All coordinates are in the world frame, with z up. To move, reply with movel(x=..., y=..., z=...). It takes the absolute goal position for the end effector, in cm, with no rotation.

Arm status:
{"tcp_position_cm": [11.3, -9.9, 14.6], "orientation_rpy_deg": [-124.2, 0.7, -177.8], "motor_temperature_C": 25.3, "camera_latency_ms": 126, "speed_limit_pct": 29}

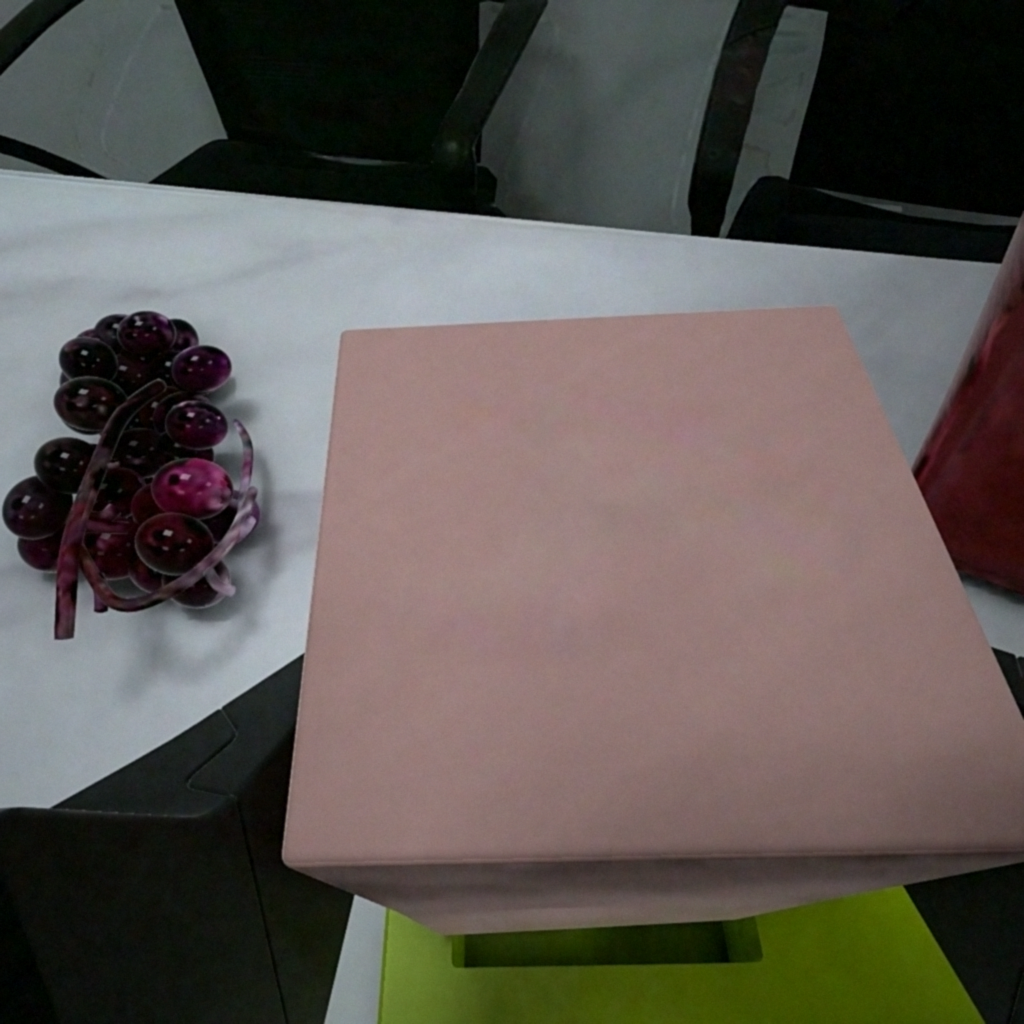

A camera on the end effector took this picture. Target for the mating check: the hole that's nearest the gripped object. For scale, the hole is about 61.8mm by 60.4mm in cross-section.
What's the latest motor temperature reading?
25.3 C
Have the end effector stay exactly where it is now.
movel(x=11.3, y=-9.9, z=14.6)
